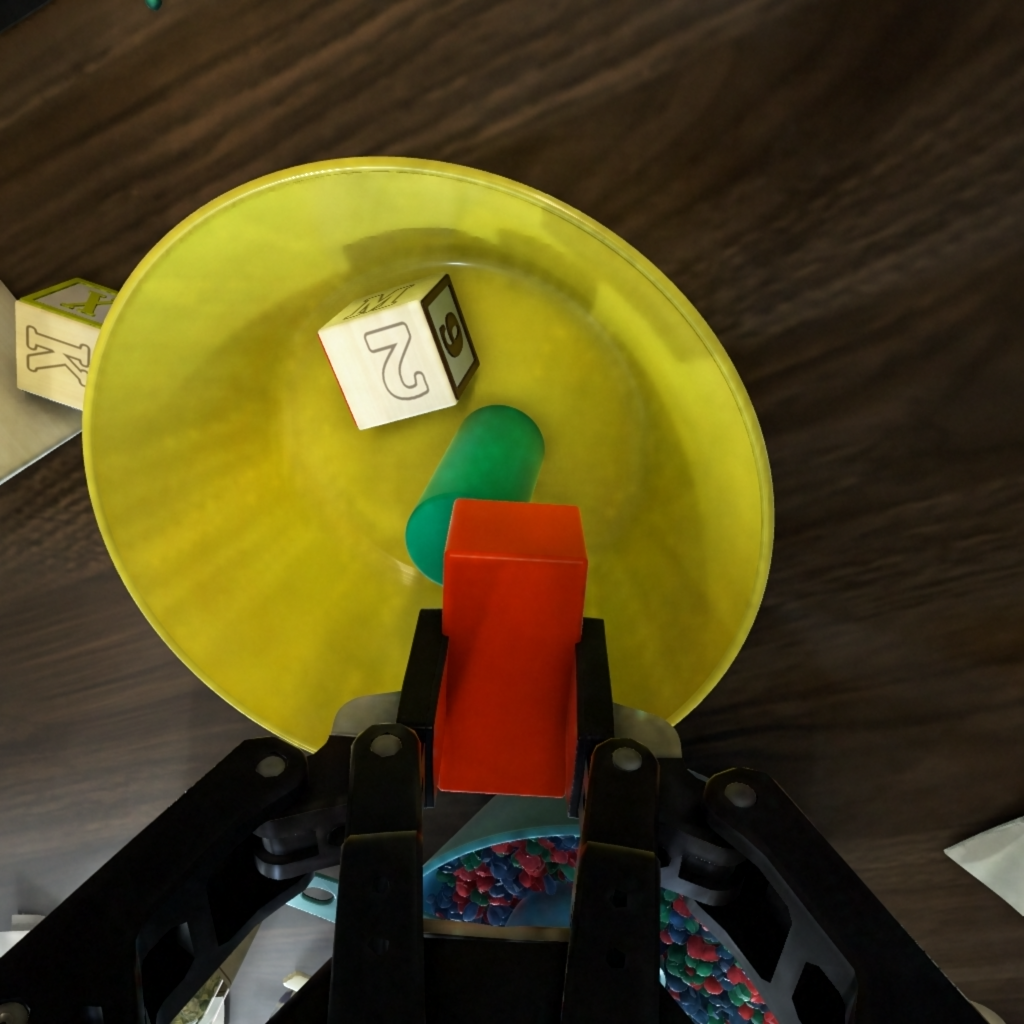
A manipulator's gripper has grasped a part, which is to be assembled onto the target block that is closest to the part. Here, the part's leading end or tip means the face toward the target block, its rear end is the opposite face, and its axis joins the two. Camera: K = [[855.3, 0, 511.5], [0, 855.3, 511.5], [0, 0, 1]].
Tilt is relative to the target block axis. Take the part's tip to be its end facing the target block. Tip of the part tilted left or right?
Left
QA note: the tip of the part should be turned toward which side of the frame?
Right
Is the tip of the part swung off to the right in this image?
No.
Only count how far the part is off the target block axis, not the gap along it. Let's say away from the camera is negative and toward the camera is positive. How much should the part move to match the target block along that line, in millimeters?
+5.1 mm
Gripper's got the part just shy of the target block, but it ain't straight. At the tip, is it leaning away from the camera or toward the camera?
Away
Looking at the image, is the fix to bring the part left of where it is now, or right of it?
The fix is to bring it left.
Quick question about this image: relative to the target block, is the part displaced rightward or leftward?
It's displaced rightward.
